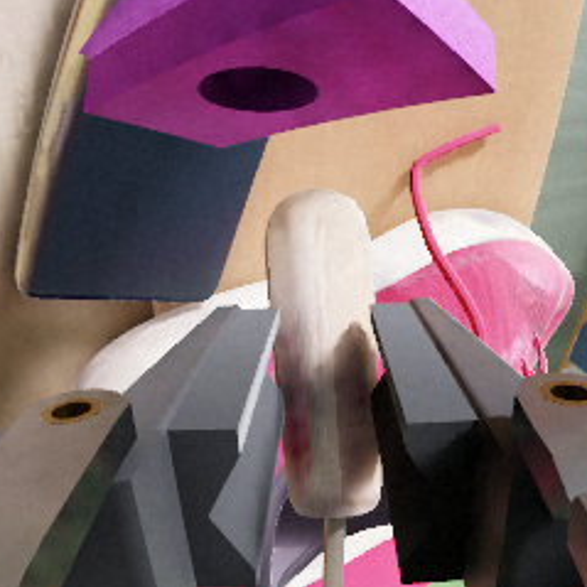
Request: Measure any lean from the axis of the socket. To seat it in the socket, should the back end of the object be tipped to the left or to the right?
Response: left
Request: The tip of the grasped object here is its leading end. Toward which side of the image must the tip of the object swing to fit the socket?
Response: Right
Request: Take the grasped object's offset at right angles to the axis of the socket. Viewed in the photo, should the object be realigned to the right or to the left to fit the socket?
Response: Left
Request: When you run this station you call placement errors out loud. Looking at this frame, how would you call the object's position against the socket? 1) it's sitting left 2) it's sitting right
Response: 2
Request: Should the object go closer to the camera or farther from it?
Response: Farther
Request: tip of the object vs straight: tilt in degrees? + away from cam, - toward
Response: +5°
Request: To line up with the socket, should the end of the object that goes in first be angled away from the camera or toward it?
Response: toward
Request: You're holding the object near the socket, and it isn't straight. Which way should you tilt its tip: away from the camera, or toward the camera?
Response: toward
